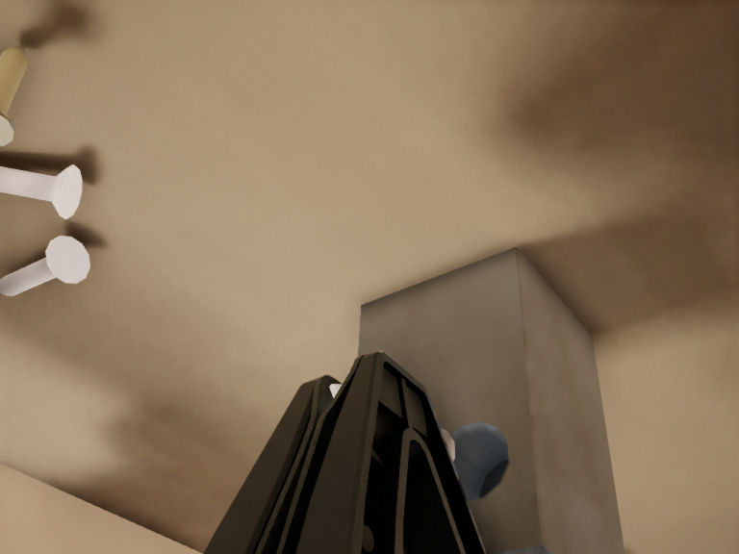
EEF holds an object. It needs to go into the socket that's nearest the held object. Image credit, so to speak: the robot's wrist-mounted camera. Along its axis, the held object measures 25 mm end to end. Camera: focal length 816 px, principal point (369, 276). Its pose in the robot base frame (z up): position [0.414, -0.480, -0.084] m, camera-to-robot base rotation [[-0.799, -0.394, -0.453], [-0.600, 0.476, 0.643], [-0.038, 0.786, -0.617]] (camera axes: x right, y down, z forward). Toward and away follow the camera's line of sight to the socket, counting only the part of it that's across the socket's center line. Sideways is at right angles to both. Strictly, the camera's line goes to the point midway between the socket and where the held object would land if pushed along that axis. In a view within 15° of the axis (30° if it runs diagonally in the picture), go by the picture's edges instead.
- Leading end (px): (428, 456)
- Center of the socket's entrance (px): (471, 460)
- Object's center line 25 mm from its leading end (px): (333, 387)
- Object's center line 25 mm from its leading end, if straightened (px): (330, 384)
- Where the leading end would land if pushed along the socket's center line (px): (470, 487)

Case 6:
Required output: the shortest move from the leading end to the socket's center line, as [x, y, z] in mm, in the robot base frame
[-0.1, -0.3, -4.6]

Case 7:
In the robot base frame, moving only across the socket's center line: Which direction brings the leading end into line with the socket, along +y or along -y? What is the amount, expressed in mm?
0 mm

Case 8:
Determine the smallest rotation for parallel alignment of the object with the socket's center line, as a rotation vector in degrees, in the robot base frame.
[0, 1, 1]

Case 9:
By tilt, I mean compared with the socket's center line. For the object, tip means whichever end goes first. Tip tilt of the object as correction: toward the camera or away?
As correction, the tip should be tilted 2° toward the camera.

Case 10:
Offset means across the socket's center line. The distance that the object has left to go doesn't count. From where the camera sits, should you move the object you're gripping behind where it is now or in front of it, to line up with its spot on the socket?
Behind

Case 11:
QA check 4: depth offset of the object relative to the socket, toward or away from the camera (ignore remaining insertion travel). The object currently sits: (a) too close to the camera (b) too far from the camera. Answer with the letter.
a
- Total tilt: 2°
